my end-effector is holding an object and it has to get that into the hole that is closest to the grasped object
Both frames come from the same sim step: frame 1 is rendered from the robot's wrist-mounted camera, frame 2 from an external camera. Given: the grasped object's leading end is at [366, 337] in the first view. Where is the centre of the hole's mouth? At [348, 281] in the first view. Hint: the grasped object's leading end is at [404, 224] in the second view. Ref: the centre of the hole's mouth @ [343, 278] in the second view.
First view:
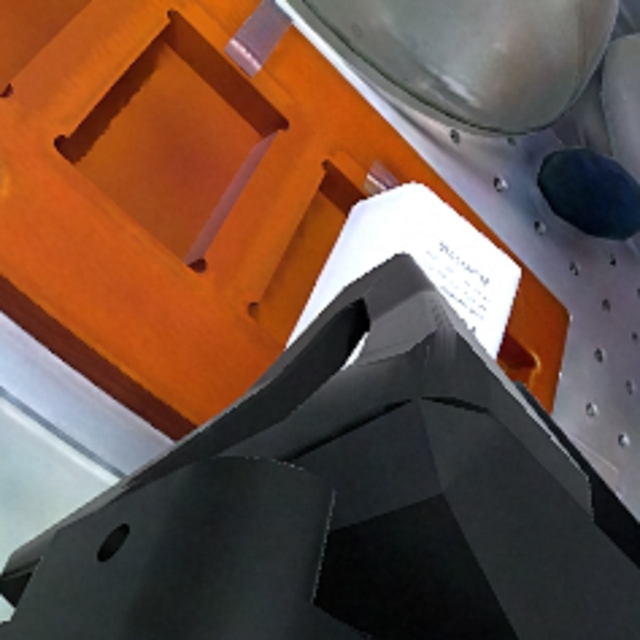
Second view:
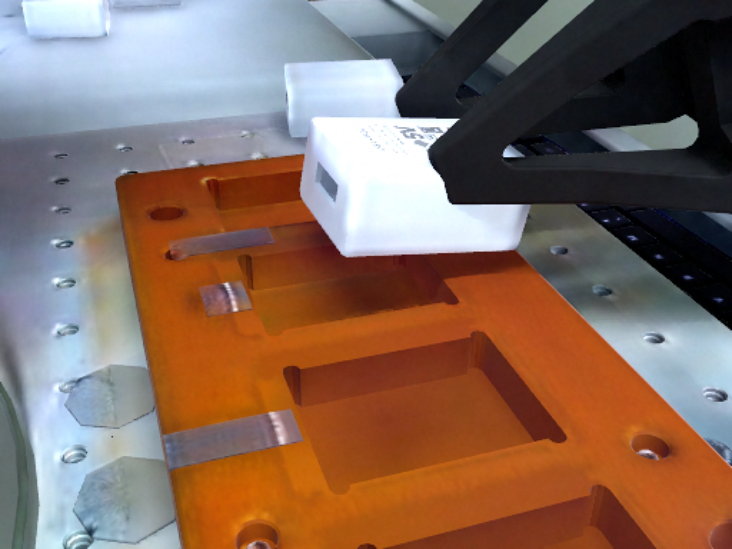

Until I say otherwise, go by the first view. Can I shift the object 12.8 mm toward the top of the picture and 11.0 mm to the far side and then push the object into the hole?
No. Tilt the object's rear end 5° toward the top of the picture and 9° to the far side, pivoting on its leading end. Turn it 4° clockwise, as seen from its rear end. Then make that move, and push it straight in.
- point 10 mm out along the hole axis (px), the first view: [378, 270]
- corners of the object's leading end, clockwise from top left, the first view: [350, 203], [455, 286], [384, 471], [258, 399]
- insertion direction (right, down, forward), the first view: [-0.70, 0.33, 0.63]
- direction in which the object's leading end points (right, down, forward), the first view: [-0.62, 0.23, 0.75]
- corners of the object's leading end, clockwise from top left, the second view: [297, 196], [452, 195], [514, 253], [343, 261]
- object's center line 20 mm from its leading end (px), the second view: [421, 150]
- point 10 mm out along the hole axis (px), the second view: [343, 243]
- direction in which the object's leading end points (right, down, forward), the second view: [-0.18, 0.86, 0.49]
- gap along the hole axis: 11.3 mm
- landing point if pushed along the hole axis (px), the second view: [402, 264]
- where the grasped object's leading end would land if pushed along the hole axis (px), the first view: [331, 347]
